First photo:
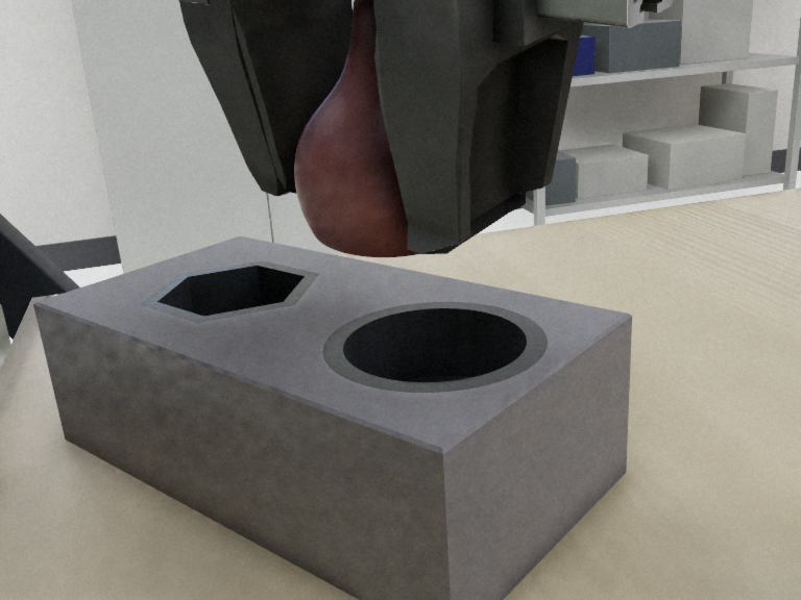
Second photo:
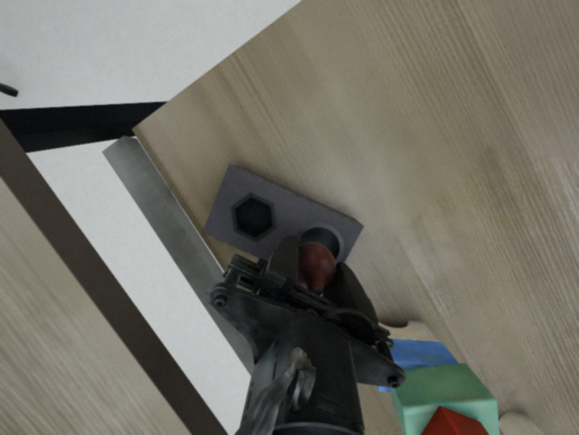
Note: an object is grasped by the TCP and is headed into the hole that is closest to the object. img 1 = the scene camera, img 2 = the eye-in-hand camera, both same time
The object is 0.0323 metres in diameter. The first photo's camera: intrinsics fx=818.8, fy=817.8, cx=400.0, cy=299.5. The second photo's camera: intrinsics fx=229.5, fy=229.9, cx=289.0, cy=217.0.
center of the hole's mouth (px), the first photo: (434, 341)
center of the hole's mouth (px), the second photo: (318, 247)
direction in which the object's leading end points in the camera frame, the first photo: [0.04, 0.87, 0.49]
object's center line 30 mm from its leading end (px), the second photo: (314, 282)
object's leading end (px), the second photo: (310, 259)
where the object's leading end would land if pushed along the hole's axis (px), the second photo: (310, 249)
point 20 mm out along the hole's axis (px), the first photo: (428, 240)
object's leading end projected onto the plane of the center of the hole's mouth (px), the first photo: (398, 343)
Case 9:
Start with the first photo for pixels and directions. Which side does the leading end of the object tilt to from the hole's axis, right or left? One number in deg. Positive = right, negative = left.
-1
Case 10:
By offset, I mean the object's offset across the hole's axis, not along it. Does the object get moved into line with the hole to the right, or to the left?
right
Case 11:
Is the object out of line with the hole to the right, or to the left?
left
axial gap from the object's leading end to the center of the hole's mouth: 23.6 mm
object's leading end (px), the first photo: (390, 223)
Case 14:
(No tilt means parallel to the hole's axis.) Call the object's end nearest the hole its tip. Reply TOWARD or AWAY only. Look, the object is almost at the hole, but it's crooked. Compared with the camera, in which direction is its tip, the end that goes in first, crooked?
AWAY
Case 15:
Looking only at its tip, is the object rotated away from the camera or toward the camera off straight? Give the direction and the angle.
Away from the camera, 9°
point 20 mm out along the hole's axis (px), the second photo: (319, 255)
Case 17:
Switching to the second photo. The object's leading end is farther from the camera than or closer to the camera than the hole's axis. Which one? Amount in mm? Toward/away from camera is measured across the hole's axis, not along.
farther, 1.3 mm
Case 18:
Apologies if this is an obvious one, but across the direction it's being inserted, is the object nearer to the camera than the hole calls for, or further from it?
further
